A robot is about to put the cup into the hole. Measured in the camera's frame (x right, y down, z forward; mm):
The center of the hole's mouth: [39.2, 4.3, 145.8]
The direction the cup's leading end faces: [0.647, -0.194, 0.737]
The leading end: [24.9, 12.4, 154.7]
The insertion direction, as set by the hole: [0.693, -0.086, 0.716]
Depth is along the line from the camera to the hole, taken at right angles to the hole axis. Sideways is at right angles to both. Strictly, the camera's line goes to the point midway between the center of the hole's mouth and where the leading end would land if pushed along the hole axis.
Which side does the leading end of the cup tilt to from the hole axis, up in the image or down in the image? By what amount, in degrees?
6.7 degrees up

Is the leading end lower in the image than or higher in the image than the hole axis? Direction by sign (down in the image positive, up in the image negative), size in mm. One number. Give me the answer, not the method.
3.8

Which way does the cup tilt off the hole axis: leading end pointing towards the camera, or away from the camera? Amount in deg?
1.2 degrees away

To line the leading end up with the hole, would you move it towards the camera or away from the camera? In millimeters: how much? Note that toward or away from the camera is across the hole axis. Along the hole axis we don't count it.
17.7 mm towards
